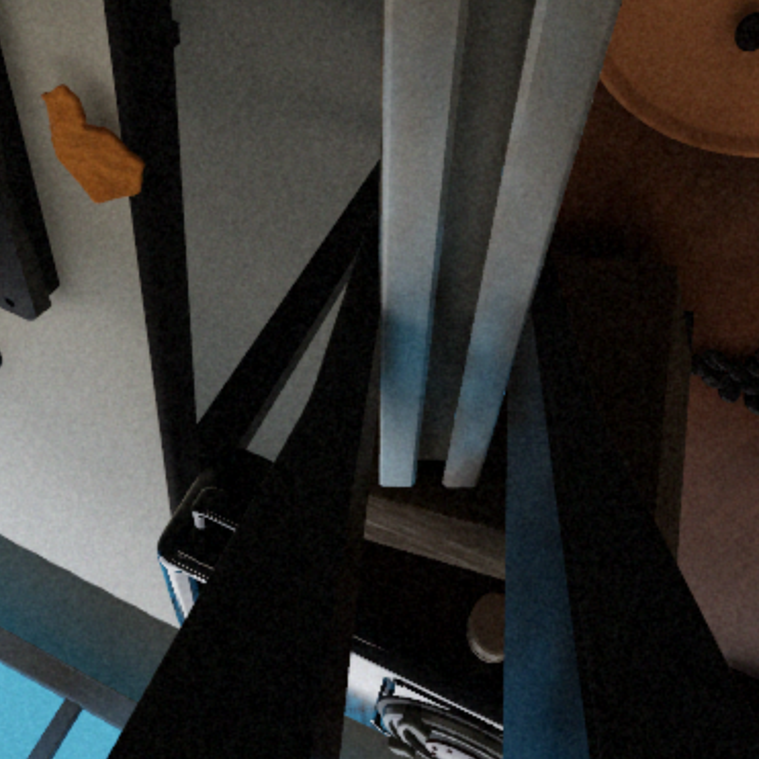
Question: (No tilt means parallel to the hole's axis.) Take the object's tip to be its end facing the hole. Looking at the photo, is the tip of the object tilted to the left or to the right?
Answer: To the left.

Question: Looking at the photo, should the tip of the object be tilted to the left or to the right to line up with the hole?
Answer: To the right.

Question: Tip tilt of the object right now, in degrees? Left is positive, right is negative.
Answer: +21°

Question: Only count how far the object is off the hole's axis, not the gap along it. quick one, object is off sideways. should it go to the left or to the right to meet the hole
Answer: to the right

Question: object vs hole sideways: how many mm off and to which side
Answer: 2.0 mm, left

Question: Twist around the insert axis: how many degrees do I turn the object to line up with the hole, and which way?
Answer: 18°, clockwise

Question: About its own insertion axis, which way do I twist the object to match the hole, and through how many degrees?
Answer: Clockwise, through 18 degrees.

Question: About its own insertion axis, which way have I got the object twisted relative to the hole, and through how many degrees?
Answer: Counterclockwise, through 18 degrees.

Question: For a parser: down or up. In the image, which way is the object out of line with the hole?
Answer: down

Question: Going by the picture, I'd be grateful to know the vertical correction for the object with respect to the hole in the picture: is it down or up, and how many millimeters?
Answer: Up, 4.2 mm
